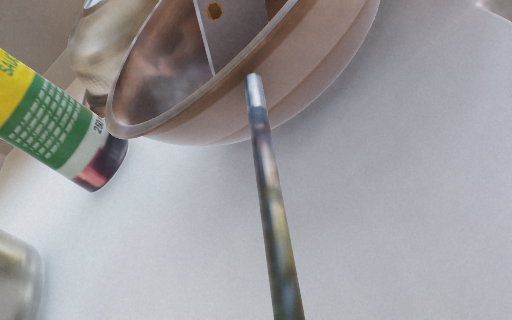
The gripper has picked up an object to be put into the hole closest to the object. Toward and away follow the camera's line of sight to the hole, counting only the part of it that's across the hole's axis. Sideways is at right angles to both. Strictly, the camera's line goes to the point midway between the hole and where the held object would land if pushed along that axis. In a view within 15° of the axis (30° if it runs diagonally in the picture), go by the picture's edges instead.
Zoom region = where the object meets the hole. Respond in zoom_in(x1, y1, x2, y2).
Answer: zoom_in(150, 0, 300, 150)
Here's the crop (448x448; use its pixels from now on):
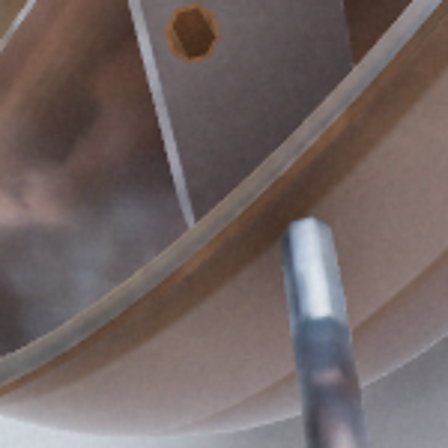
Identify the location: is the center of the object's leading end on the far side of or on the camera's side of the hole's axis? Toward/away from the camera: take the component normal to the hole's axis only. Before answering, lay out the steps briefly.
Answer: Leading end at x=307, y=243, hole at x=192, y=33
Gap along the axis ≈ 95.9 mm
Pushed straight in, it lands at x=200, y=51
Its miss has a component of 19.2 px away from the camera
Scale that way ≈ 5.24 px/mm
Offset = 19.2 / 5.24 = 3.7 mm
So: Far side
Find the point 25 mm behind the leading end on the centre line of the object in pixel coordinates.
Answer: x=320, y=328
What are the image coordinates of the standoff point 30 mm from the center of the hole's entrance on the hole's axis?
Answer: x=218, y=79
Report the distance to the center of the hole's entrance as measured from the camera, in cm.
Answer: 29.5 cm
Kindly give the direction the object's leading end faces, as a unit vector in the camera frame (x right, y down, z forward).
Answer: [-0.07, -0.55, 0.83]
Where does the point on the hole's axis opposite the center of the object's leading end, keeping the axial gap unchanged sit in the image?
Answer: x=297, y=220
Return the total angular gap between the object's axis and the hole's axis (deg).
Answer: 9
